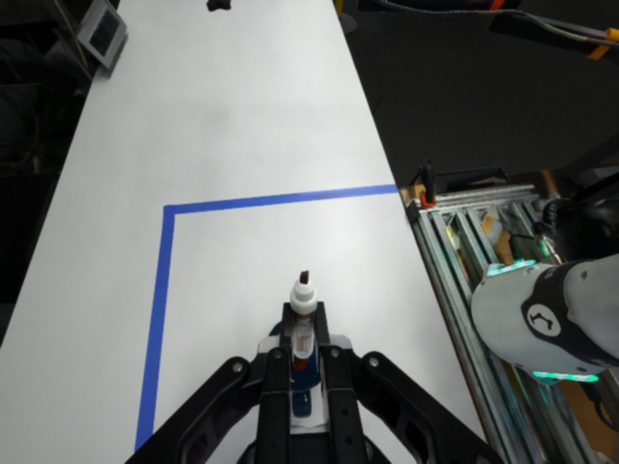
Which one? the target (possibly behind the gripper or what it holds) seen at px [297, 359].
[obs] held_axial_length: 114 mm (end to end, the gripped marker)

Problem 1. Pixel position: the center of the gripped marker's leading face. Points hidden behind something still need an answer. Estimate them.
(303,348)
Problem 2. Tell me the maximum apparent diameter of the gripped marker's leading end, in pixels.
21
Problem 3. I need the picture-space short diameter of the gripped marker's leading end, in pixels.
20
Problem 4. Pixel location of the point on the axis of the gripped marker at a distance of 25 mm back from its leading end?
(303,336)
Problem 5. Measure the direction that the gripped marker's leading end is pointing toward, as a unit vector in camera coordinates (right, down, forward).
[-0.03, 0.71, 0.70]
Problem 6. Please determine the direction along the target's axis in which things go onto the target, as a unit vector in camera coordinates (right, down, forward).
[-0.03, 0.41, 0.91]
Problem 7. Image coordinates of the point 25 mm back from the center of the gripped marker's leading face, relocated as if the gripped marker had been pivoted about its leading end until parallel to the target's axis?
(303,349)
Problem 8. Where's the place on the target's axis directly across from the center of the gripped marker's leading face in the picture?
(297,359)
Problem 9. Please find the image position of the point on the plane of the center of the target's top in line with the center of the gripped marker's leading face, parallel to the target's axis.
(303,347)
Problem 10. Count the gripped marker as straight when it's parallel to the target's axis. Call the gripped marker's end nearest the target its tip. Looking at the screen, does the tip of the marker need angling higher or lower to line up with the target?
Higher
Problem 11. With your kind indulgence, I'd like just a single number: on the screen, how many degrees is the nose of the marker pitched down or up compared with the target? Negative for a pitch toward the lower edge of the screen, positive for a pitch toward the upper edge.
-21°
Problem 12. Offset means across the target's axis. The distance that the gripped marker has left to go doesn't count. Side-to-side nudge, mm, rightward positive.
-4.9 mm
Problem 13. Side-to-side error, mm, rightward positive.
4.9 mm
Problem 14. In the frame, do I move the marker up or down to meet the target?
down
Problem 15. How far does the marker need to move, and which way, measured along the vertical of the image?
9.3 mm toward the bottom
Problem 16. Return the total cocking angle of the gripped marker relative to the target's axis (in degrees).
21
